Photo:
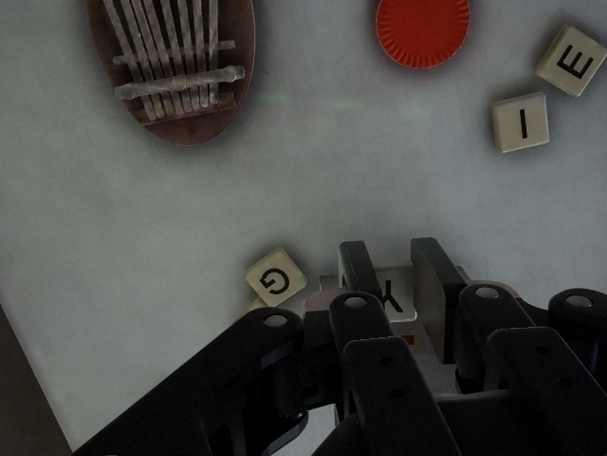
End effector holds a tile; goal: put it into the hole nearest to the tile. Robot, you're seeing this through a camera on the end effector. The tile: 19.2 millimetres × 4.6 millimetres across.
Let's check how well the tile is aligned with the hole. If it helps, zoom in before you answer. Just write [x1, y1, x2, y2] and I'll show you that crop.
[310, 270, 450, 410]
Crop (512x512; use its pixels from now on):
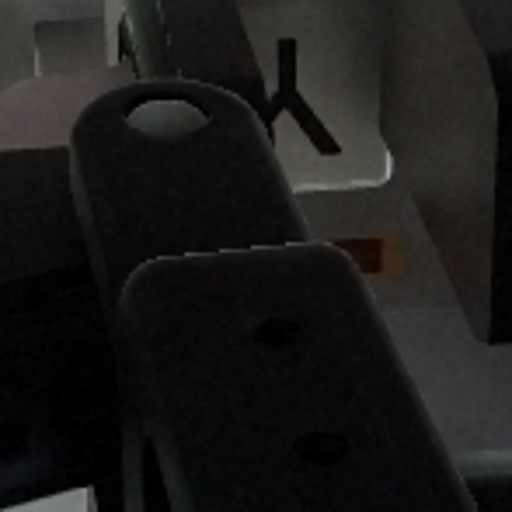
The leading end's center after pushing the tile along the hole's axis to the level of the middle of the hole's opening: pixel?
[278, 278]
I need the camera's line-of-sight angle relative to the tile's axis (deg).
60
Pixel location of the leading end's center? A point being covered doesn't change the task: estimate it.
[276, 184]
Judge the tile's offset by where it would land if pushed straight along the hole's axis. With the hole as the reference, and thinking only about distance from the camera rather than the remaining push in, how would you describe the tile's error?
Closer to the camera than the target
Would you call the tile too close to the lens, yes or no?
Yes
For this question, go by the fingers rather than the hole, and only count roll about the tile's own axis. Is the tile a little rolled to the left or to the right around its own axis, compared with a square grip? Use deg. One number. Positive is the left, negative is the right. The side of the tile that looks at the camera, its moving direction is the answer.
-1
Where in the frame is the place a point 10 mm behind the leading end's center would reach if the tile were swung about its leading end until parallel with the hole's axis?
[274, 78]
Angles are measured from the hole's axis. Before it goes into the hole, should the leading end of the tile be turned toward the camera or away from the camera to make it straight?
toward
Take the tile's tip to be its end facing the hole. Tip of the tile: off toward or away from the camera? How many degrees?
Away, 2°
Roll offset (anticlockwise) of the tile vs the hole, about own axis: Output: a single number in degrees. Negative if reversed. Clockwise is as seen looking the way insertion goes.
1
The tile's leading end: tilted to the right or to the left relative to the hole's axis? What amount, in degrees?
1° left
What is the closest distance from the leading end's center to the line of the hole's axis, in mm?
2.7
